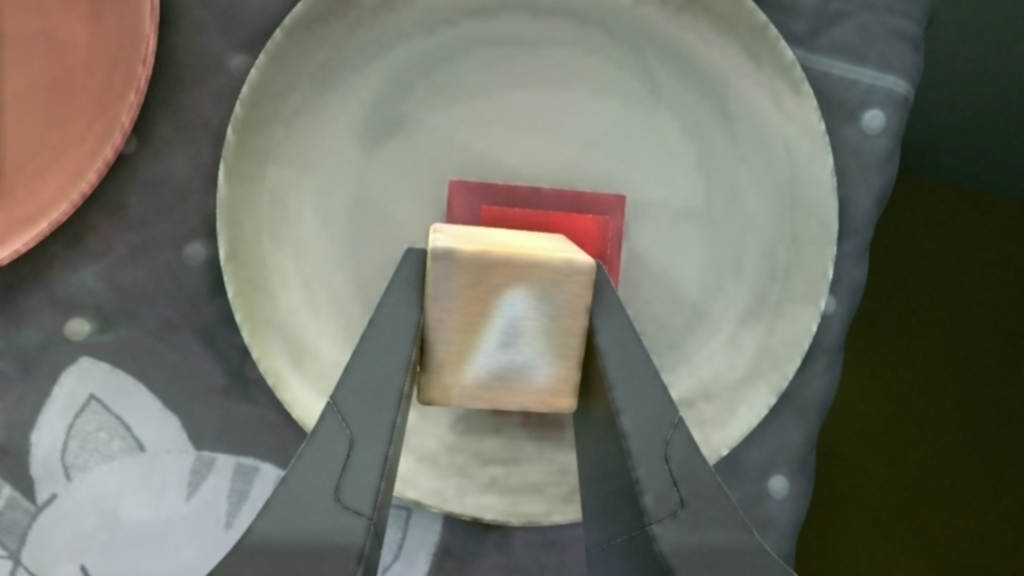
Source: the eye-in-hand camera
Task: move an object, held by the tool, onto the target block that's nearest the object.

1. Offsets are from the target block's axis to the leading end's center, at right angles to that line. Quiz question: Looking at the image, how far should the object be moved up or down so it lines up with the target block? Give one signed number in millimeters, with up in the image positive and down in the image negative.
+4 mm
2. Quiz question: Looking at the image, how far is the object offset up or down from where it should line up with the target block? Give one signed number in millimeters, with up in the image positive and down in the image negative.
-4 mm
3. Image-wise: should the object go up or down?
Up
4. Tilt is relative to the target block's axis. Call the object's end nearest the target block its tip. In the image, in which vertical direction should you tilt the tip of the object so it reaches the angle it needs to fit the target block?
Down
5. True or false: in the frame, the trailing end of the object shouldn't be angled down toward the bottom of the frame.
True
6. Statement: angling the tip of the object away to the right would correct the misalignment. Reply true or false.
true
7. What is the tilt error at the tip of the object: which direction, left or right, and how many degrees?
Left, 4.3°
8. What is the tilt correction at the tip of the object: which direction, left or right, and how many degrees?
Right, 4.3°
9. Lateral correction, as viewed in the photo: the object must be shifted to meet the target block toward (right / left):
Right
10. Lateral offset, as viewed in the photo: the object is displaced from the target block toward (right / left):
Left
